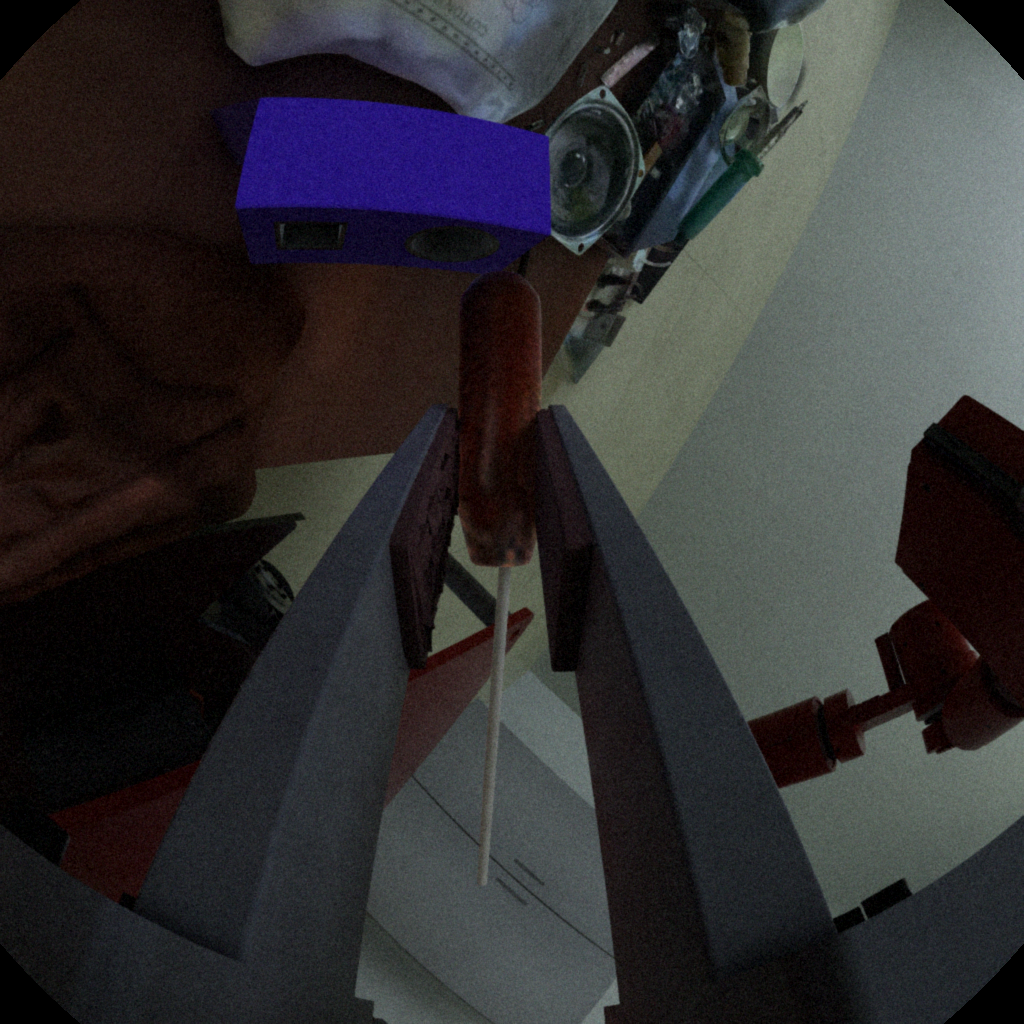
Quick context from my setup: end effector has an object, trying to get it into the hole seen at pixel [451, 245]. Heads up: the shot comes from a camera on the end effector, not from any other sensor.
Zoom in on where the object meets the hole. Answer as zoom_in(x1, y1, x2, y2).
zoom_in(160, 40, 670, 550)
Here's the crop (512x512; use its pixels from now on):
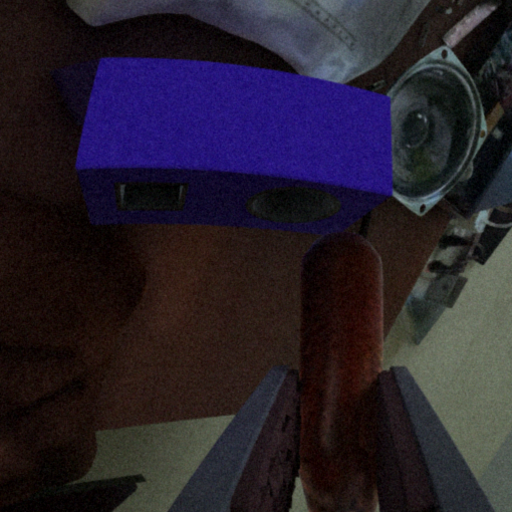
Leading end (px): [341, 242]
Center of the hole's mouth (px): [293, 206]
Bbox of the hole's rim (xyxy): [252, 190, 333, 220]
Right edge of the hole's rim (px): [333, 206]
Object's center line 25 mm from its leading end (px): [339, 344]
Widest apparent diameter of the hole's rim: 81 px
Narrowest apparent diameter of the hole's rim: 30 px
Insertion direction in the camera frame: [0.00, -0.99, -0.17]
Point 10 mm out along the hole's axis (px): [292, 240]
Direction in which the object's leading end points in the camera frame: [0.01, -1.00, 0.03]
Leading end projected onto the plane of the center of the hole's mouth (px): [342, 183]
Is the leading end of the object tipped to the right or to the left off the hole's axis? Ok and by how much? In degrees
1 deg right
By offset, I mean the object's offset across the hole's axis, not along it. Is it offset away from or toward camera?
Toward
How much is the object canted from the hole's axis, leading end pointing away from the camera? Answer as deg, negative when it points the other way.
+11
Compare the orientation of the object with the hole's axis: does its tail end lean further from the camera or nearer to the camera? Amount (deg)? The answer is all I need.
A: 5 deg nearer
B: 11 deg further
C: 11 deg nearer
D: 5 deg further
C
